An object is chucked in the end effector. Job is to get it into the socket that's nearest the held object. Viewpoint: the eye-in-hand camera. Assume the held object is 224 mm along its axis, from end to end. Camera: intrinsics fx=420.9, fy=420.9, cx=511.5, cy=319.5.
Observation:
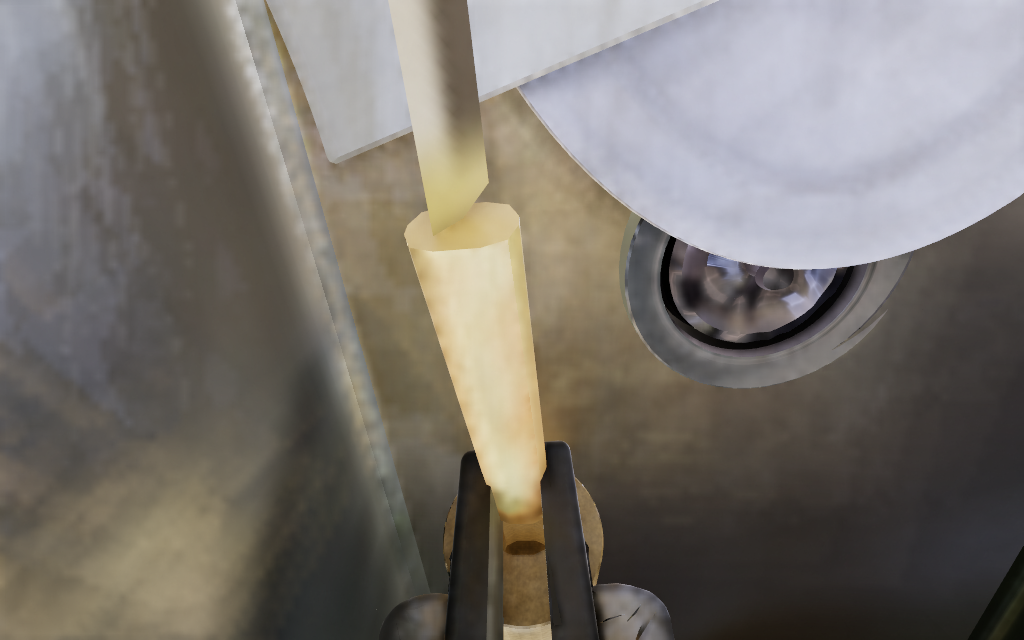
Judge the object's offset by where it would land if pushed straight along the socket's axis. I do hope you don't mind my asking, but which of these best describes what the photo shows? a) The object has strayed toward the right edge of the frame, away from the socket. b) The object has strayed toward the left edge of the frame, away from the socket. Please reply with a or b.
a

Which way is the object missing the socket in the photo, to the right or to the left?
It's missing it to the right.

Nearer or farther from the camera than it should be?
nearer
